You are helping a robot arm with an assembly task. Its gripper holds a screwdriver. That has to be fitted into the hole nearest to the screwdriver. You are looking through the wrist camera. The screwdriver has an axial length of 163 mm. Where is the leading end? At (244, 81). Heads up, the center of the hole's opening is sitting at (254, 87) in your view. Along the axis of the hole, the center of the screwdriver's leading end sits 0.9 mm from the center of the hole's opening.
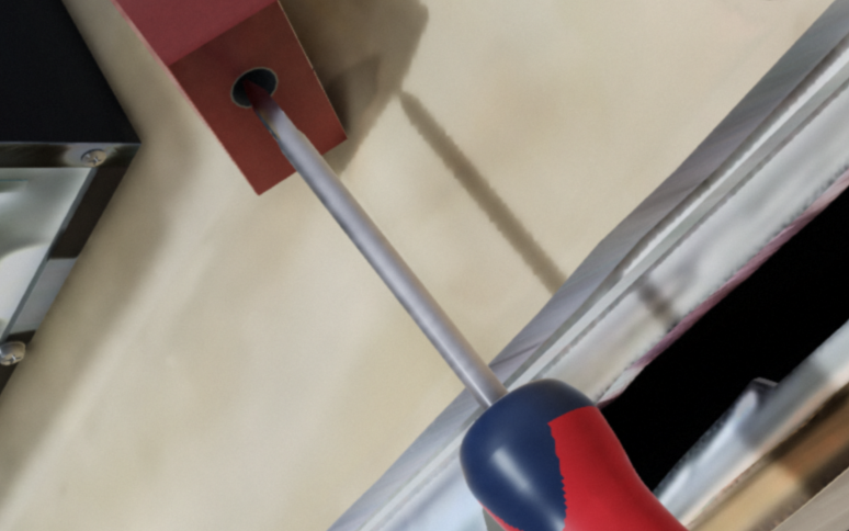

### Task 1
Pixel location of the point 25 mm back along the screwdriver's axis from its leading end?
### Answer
(328, 187)
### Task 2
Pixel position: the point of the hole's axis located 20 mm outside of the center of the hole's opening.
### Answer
(318, 169)
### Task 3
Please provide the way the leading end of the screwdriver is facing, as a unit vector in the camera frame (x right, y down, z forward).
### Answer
[-0.62, -0.74, 0.25]
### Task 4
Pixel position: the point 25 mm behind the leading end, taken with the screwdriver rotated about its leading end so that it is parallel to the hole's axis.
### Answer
(326, 186)
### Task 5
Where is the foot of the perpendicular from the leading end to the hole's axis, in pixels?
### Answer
(257, 91)
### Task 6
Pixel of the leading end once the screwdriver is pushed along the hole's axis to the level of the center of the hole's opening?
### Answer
(241, 77)
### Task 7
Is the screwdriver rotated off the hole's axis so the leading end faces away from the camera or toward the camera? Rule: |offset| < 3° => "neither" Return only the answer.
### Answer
neither
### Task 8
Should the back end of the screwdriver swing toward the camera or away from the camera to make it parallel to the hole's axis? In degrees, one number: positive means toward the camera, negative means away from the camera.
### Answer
1
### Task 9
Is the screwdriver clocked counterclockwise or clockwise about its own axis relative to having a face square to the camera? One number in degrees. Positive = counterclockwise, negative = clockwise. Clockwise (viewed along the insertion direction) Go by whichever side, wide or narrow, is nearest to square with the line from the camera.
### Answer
-10
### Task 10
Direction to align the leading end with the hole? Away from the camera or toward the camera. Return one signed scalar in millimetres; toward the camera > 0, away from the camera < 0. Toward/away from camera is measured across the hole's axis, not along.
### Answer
-3.6
